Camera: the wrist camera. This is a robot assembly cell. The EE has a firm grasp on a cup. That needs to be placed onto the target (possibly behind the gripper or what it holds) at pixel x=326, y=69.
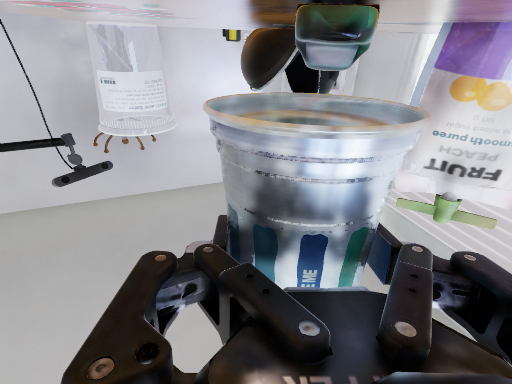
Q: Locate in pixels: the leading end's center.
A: [310, 103]
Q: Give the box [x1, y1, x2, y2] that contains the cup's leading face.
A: [203, 91, 432, 127]
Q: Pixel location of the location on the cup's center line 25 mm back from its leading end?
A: [304, 156]
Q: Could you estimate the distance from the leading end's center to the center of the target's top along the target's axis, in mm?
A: 14.5
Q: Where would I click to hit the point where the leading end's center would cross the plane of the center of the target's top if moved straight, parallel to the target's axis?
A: [314, 68]
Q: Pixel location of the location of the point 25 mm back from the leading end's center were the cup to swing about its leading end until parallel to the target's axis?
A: [304, 155]
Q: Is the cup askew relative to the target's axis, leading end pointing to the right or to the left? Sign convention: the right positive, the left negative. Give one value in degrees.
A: -1.2
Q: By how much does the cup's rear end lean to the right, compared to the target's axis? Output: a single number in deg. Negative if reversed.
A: 1.2
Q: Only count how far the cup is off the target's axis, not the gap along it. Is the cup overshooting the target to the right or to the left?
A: left
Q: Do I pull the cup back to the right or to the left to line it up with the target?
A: right
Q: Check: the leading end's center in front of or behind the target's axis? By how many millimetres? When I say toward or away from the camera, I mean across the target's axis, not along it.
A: Unclear from this view: somewhere between 10.0 mm in front and 9.0 mm behind. I'd look again from closer, or from another side.
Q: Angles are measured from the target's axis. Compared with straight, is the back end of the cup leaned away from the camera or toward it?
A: Toward the camera
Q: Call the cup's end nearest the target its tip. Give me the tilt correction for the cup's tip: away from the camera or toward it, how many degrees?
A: Toward the camera, 3.5°
